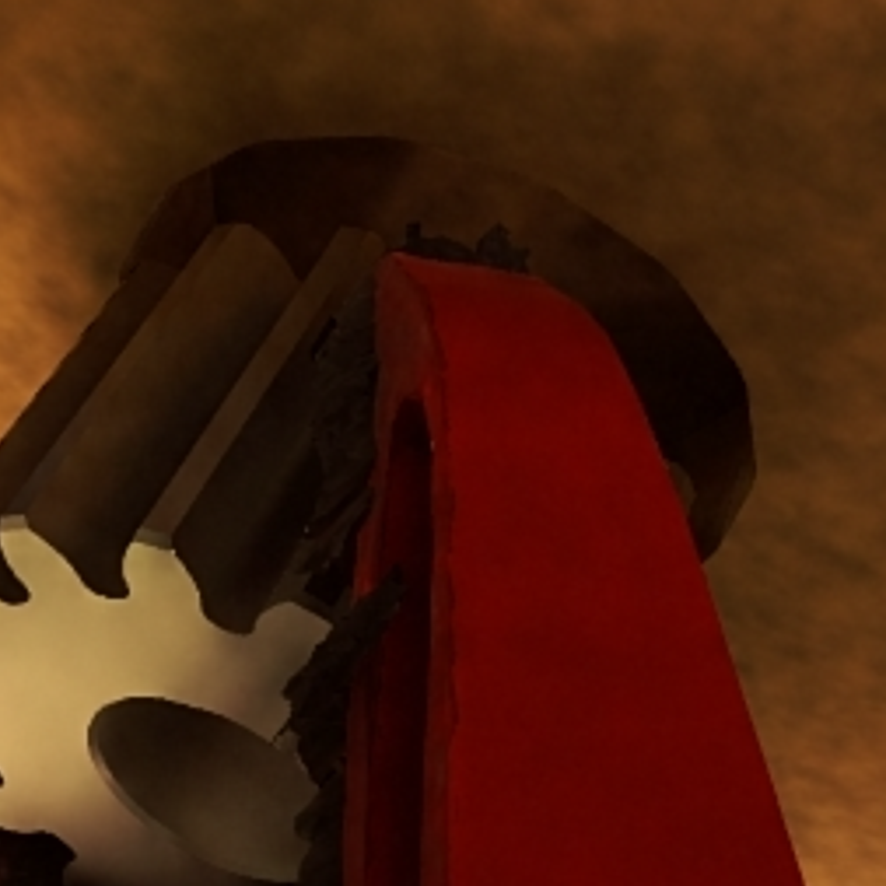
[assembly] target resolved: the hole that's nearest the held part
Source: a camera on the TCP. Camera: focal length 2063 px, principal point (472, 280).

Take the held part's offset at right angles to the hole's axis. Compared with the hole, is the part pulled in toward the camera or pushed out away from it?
Pushed out
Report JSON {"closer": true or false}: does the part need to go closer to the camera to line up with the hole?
{"closer": true}
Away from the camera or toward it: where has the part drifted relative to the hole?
Away from it
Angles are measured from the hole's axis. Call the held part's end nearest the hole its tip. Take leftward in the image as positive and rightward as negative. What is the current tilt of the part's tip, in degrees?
-5°
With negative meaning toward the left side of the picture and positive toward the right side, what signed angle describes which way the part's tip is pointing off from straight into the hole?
+5°
